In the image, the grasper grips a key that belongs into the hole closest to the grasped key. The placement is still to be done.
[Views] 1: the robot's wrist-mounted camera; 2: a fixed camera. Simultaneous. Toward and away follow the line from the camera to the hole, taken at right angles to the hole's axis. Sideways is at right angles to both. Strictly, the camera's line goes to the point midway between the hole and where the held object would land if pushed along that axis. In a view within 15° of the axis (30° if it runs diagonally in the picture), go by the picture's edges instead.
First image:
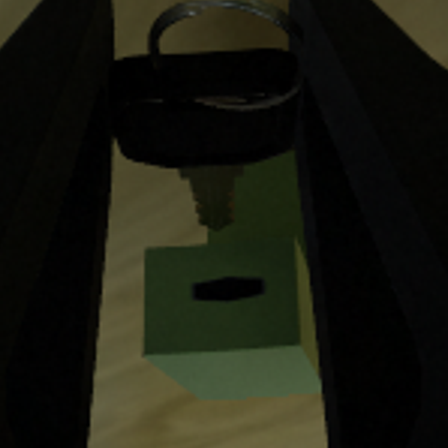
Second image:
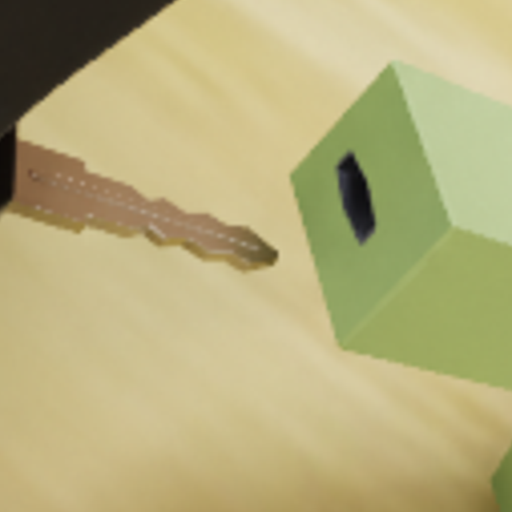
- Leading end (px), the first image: [217, 226]
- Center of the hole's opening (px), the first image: [228, 289]
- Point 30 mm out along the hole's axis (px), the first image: [184, 226]
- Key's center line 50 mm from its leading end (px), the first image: [198, 38]
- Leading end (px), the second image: [275, 259]
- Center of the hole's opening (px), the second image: [355, 196]
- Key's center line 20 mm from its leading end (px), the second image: [60, 189]
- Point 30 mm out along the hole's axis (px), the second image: [43, 94]
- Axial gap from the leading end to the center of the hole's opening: 2.7 mm
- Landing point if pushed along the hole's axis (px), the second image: [300, 266]
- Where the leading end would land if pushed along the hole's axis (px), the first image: [220, 232]
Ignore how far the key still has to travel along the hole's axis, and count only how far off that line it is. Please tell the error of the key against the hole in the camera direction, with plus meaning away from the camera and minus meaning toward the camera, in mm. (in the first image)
+8.2 mm
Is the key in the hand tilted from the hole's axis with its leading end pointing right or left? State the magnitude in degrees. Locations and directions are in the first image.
Left, 9°
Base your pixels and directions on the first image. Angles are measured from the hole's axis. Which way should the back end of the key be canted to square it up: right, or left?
It should be canted left.
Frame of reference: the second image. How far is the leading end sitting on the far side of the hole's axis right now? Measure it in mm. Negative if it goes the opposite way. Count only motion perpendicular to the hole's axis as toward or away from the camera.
4.8
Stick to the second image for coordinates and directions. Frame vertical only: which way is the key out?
Toward the bottom
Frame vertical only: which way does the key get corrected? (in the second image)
Toward the top
